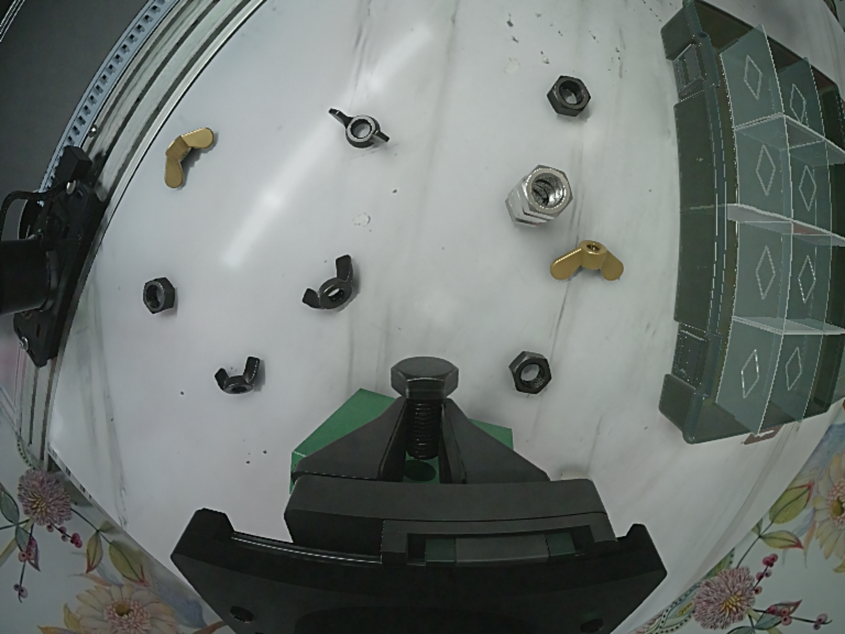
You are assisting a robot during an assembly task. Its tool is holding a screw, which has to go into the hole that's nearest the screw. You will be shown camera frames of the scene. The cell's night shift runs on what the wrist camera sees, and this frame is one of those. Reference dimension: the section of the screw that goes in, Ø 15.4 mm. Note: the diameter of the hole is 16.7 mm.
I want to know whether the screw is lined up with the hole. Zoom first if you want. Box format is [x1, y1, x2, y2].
[320, 350, 510, 540]
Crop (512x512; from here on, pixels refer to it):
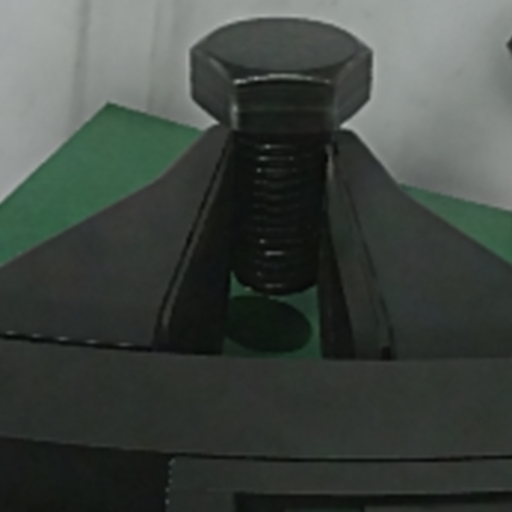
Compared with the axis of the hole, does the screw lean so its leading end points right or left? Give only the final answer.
Right
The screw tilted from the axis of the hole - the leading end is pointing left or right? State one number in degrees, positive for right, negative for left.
10.8
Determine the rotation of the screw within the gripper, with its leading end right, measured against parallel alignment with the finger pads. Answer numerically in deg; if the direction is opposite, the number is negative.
0.6
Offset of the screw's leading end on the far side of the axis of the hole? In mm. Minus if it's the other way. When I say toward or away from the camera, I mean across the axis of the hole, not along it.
-2.3
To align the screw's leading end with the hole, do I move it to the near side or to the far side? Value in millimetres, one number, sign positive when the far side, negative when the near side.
2.3
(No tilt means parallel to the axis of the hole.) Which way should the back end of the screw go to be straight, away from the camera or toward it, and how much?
Away from the camera, 3.9 degrees.
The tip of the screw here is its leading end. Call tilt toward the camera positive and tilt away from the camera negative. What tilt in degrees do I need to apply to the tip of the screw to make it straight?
+3.9°
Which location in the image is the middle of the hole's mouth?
(263, 323)
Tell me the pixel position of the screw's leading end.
(279, 273)
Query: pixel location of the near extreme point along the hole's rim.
(256, 350)
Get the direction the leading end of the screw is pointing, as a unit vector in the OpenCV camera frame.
[-0.01, 0.97, 0.23]
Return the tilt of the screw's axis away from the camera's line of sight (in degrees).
55.8°
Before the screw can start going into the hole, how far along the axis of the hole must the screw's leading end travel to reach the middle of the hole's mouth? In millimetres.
11.7 mm
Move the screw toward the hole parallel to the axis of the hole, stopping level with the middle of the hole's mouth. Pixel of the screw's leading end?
(264, 331)
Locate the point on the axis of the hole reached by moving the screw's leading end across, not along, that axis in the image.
(278, 265)
